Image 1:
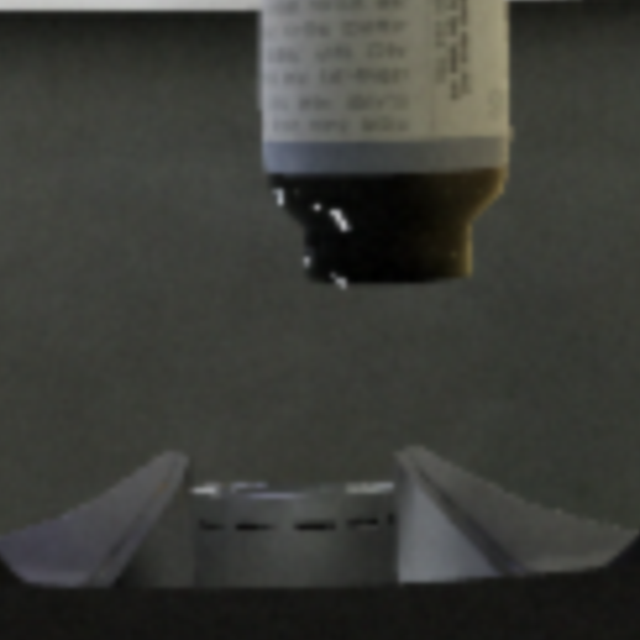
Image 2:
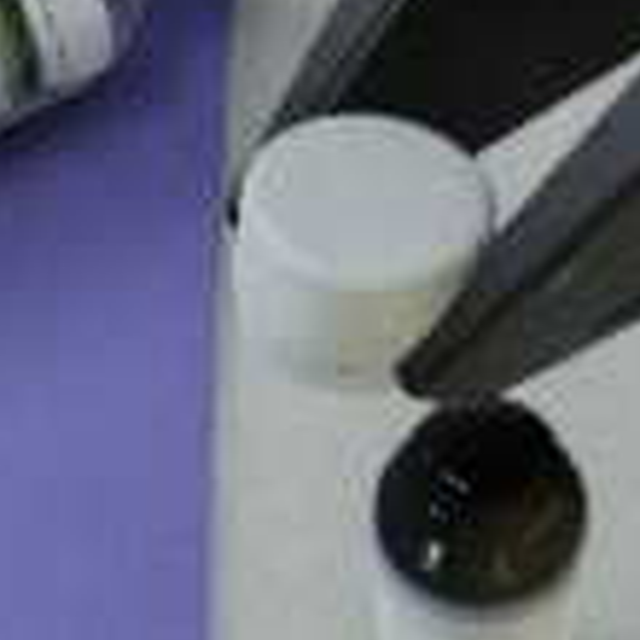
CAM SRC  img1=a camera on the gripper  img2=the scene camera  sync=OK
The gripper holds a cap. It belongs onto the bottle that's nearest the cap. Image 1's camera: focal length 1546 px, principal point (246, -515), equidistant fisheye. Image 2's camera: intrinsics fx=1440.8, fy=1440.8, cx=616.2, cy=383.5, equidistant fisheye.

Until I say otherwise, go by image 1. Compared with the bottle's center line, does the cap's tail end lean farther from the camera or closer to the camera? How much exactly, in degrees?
closer, 10.6 degrees
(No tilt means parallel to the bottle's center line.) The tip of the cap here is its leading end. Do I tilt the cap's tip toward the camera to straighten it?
Yes.
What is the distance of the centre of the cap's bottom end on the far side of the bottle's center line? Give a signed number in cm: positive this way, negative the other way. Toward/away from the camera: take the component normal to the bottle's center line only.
0.77
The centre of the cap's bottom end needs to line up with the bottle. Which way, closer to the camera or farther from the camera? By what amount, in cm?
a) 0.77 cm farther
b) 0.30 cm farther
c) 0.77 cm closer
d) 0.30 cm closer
c
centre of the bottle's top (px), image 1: (387, 275)
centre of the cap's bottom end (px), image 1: (294, 488)
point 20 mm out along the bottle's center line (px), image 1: (389, 469)
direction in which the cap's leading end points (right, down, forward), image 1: [-0.01, -0.83, 0.56]
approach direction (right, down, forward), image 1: [0.00, -0.92, 0.39]
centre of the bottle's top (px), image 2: (483, 459)
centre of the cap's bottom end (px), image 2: (353, 305)
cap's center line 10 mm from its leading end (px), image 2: (366, 222)
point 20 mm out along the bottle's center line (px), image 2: (489, 344)
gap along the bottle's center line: 2.38 cm
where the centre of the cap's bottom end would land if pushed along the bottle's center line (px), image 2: (365, 448)
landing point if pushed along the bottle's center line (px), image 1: (292, 269)
